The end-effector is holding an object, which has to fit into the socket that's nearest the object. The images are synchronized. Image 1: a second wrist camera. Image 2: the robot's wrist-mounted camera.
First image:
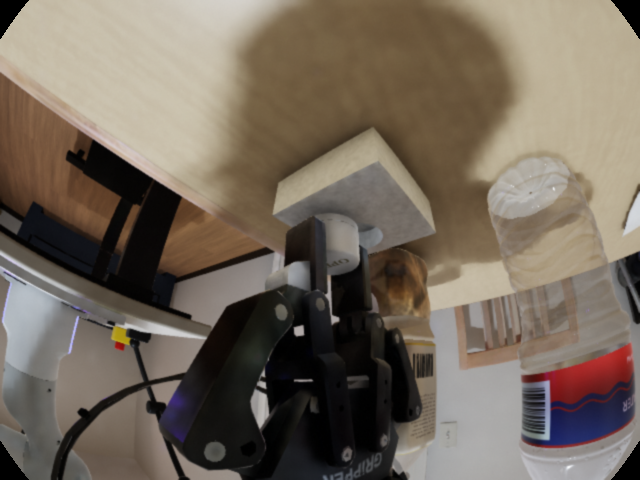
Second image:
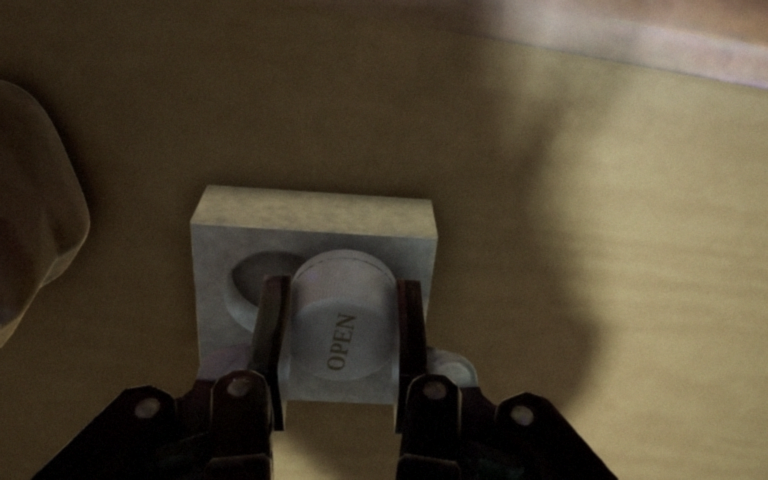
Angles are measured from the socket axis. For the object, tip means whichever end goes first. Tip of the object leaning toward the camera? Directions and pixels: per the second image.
Yes
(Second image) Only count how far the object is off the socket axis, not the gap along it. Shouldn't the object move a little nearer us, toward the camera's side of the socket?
No
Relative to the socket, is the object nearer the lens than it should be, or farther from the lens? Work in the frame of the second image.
Nearer
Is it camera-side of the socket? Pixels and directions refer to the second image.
Yes.
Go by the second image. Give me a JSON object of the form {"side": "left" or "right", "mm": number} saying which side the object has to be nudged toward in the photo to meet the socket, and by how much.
{"side": "left", "mm": 19.3}
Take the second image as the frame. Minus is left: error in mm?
19.3 mm
